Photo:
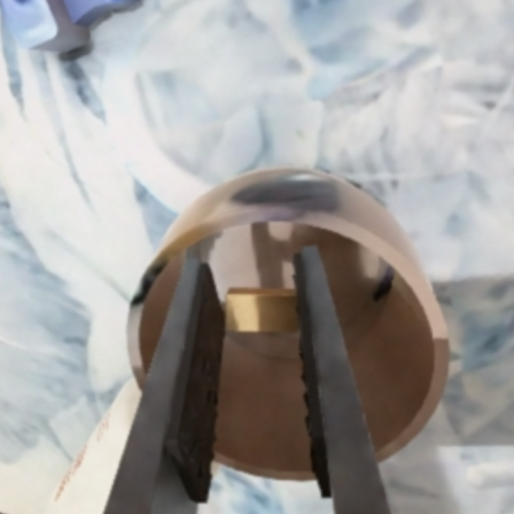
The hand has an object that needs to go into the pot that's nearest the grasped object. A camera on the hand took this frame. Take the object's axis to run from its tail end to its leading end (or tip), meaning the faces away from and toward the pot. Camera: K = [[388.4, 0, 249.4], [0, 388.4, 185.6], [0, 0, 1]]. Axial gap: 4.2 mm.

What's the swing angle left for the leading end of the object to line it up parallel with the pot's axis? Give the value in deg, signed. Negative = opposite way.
-1

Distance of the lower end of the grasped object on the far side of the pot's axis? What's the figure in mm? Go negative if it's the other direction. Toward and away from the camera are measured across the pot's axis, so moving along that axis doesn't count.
-20.7

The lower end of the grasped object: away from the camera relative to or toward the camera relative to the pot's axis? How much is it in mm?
Toward, 20.7 mm

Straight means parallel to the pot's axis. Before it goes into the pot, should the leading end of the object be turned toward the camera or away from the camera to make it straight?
toward

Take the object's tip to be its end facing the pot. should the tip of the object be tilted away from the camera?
no

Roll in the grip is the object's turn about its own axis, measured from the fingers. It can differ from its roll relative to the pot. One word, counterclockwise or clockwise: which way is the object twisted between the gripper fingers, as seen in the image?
clockwise

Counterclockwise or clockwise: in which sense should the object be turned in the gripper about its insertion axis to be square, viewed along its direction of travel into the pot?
Counterclockwise

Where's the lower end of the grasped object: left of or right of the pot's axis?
Left

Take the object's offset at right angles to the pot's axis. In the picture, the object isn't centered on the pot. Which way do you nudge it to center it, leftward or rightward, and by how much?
Rightward, 6.6 mm
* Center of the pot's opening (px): (279, 359)
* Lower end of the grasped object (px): (263, 305)
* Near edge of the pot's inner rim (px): (296, 222)
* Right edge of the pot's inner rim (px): (431, 382)
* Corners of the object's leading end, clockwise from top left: (228, 287), (298, 288), (298, 323), (229, 321)
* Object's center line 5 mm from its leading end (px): (261, 312)
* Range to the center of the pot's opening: 13.2 cm
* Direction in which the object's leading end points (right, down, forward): [0.10, -0.08, 0.99]
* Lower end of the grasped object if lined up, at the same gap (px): (278, 368)
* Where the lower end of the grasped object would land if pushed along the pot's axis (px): (264, 297)
